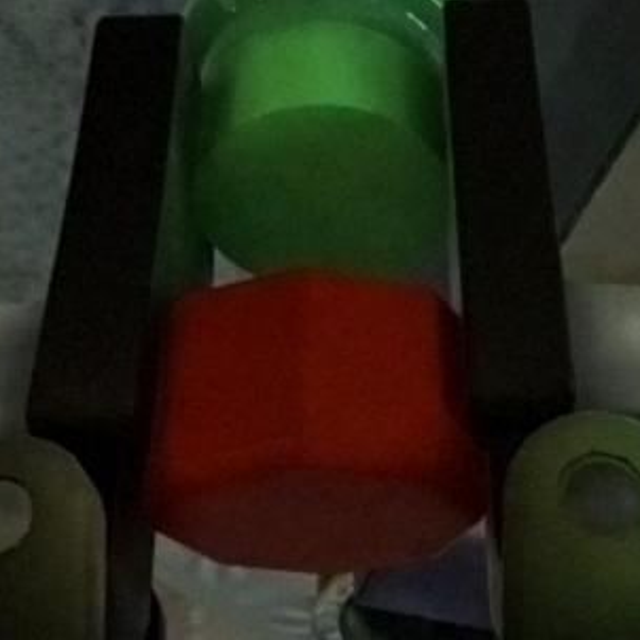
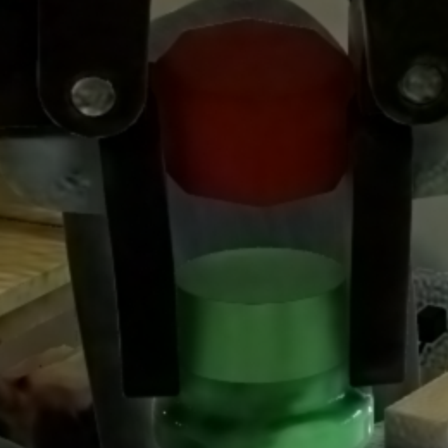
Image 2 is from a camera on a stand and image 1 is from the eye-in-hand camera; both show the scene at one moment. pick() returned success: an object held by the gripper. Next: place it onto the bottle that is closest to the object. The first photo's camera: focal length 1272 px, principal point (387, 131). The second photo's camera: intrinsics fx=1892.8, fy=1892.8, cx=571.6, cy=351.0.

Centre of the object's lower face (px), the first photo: (318, 348)
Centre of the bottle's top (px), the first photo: (323, 204)
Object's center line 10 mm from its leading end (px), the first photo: (316, 477)
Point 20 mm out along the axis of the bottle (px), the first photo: (317, 395)
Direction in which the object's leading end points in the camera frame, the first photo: [-0.02, -0.80, 0.59]
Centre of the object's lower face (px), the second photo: (255, 156)
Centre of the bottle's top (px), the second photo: (260, 274)
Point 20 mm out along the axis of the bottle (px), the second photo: (255, 120)
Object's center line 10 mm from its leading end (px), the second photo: (254, 83)
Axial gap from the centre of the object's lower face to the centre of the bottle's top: 15 mm
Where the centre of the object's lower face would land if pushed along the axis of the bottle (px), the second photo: (259, 274)
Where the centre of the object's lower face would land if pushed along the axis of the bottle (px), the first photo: (322, 206)
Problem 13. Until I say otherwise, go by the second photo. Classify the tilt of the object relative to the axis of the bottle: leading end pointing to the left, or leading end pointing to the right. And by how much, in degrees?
1 degree left
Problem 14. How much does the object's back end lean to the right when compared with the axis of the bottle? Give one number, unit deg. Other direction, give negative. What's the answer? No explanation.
1
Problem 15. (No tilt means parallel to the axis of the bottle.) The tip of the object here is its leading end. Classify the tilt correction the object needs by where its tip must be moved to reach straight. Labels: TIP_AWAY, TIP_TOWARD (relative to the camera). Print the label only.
TIP_TOWARD
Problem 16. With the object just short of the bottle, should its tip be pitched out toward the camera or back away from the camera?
Out toward the camera
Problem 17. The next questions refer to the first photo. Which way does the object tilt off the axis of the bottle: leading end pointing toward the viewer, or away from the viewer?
Toward
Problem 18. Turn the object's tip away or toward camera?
away
